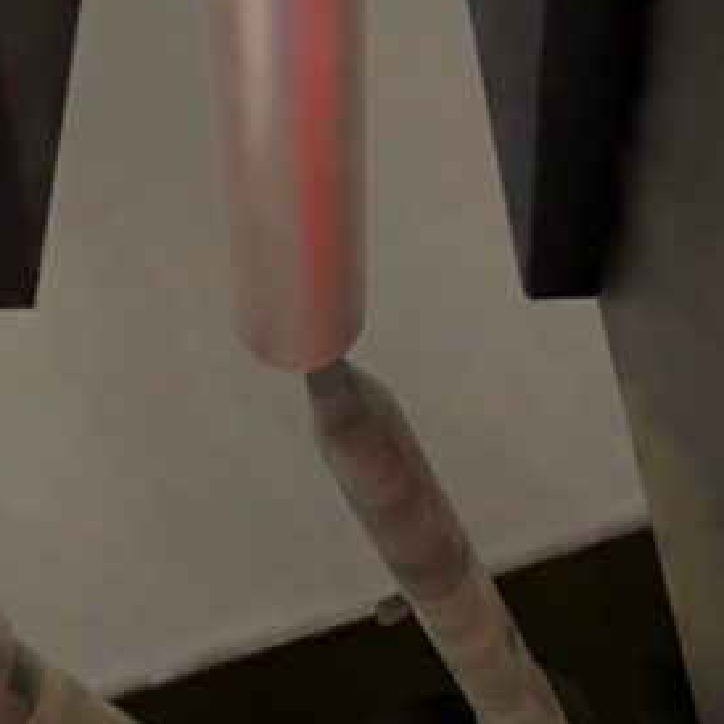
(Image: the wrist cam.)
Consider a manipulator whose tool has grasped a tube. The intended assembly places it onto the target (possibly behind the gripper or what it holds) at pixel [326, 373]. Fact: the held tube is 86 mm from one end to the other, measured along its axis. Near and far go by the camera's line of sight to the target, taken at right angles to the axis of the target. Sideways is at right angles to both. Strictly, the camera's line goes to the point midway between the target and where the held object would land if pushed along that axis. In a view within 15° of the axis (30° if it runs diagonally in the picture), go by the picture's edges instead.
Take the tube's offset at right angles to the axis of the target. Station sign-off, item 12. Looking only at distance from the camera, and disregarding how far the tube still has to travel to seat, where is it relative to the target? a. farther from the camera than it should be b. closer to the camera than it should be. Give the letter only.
a
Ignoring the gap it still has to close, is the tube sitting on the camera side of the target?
No
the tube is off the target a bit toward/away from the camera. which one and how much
away, 3.9 mm
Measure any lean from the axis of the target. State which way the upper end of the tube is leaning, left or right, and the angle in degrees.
Right, 14 degrees
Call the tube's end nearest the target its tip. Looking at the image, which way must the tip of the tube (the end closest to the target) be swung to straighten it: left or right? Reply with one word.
right
